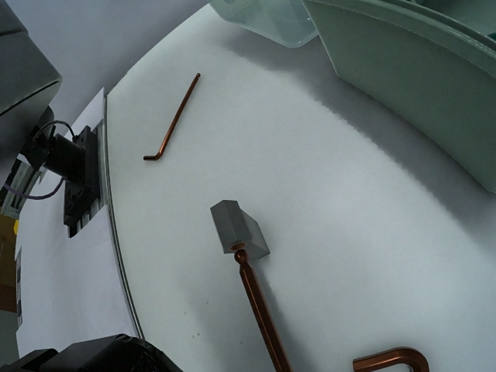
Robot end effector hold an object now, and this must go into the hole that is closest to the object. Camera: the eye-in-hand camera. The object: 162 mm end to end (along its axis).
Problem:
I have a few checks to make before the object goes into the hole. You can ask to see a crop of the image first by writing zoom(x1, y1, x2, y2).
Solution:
zoom(170, 210, 270, 310)
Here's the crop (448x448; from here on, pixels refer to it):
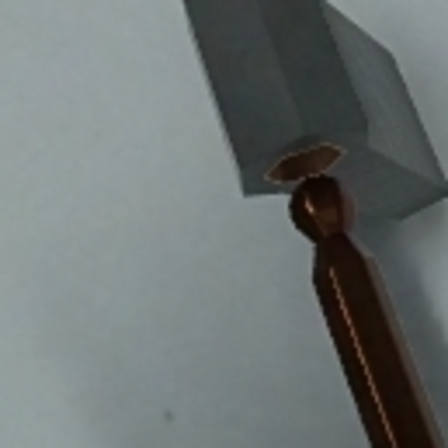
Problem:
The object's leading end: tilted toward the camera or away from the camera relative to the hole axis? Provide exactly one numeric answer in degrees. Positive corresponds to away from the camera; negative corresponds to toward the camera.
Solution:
-1
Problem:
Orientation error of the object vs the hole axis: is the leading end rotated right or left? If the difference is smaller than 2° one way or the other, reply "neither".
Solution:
neither
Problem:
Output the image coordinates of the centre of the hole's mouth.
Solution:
(305, 164)
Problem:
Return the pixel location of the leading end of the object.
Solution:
(313, 180)
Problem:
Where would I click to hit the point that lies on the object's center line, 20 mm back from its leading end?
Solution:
(362, 322)
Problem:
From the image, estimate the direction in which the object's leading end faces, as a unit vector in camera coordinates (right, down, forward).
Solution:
[-0.32, -0.78, 0.53]
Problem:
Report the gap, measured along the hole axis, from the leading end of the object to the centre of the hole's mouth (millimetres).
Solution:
3
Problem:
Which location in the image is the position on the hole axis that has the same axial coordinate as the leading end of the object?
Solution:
(311, 181)
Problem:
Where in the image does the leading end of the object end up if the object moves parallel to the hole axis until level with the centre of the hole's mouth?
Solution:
(306, 163)
